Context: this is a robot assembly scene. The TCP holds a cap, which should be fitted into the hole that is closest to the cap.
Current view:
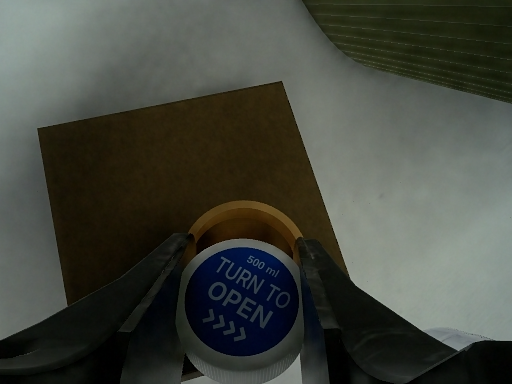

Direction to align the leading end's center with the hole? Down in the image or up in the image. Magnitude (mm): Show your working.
Leading end at (242, 320), hole at (245, 261)
Gap along the axis ≈ 19.4 mm
Pushed straight in, it lands at (237, 331)
Its miss has a component of 70.8 px down in the image
Scale that way ≈ 3.59 px/mm
Offset = 70.8 / 3.59 = 19.7 mm
=> up, 19.7 mm

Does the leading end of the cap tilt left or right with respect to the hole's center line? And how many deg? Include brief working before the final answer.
Leading end at (242, 320)
10 mm back along its center line: (242, 306)
If it were straight, that would be at (246, 313)
The difference has a component of 4.2 px left
At about 4.46 px/mm, that's 4.2 / 4.46 = 0.9 mm
Its back end leans asin(0.9 / 10) = 5° that way, so its leading end points right
=> right, 5 deg

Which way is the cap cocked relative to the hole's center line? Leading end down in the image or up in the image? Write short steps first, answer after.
Leading end at (242, 320)
10 mm back along its center line: (242, 306)
If it were straight, that would be at (246, 313)
The difference has a component of 7.3 px up in the image
At about 4.5 px/mm, that's 7.3 / 4.5 = 1.6 mm
Its back end leans asin(1.6 / 10) = 9° that way, so its leading end points down in the image
=> down

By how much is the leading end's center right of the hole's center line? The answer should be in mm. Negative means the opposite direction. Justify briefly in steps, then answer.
Leading end at (242, 320), hole at (245, 261)
Gap along the axis ≈ 19.4 mm
Pushed straight in, it lands at (237, 331)
Its miss has a component of 7.8 px left
Scale that way ≈ 3.59 px/mm
Offset = 7.8 / 3.59 = 2.2 mm
=> -2.2
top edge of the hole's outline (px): (246, 207)
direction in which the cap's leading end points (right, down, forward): [0.00, 0.51, 0.86]
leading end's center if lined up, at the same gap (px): (252, 241)
